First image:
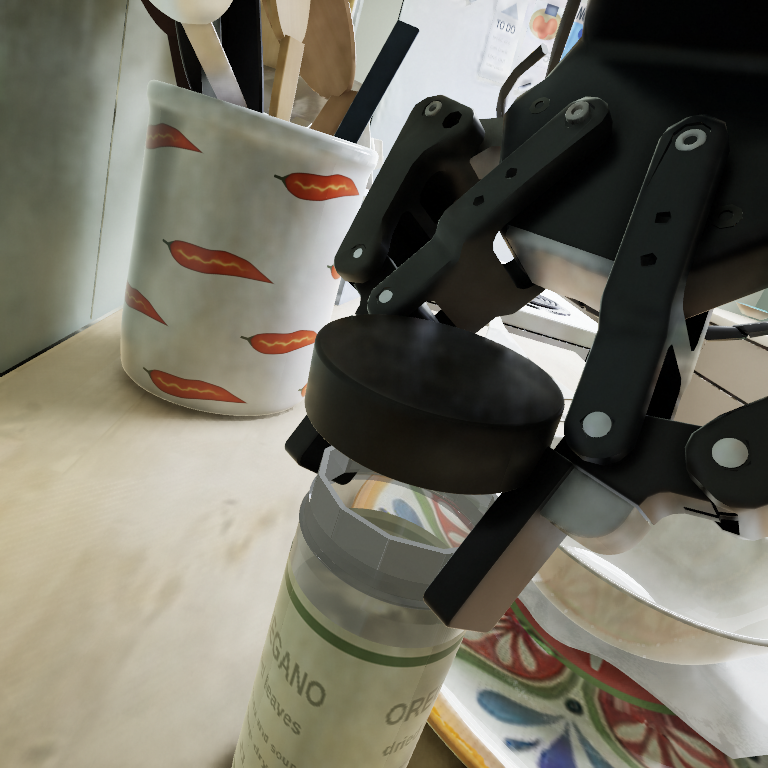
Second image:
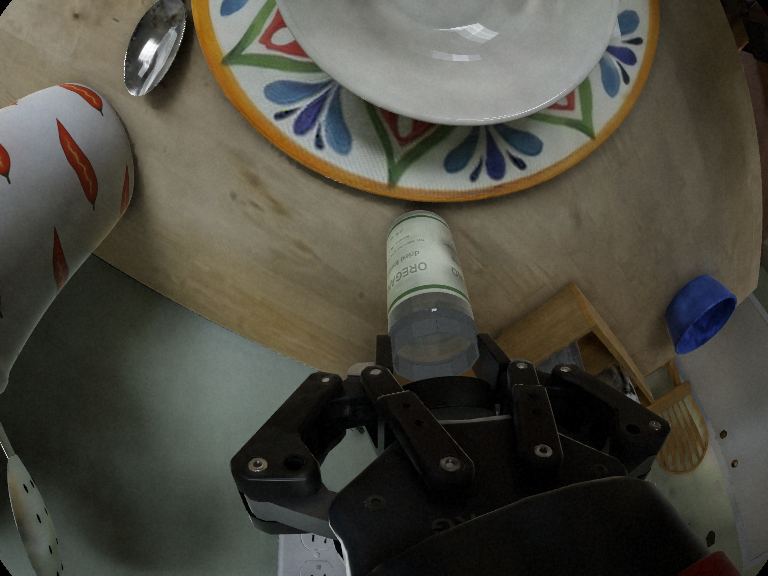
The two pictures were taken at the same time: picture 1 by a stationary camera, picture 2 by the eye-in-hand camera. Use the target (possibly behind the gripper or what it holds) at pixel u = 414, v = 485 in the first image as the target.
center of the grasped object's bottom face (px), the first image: (424,419)
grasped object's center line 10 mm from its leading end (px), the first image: (437,377)
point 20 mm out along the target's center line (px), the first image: (442,409)
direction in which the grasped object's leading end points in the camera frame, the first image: [-0.22, 0.88, 0.42]
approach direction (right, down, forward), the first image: [-0.29, 0.89, 0.35]
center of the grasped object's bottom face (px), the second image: (440,398)
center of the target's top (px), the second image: (435,360)
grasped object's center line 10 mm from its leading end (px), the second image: (442,418)
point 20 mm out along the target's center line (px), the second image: (440,395)
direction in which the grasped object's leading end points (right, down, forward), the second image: [-0.02, -0.75, 0.66]
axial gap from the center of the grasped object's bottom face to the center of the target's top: 18 mm
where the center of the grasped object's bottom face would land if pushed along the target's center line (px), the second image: (436,366)
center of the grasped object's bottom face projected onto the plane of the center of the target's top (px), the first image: (398,492)
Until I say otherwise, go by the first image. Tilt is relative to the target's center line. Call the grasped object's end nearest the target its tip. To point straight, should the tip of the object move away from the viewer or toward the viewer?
toward
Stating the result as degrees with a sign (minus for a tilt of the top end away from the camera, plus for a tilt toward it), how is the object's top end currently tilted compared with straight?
+4°
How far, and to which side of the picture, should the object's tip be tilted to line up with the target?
3° to the left
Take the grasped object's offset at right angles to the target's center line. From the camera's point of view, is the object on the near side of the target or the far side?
The near side.
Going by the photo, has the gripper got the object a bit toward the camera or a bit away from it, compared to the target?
A bit toward the camera, 5 mm.
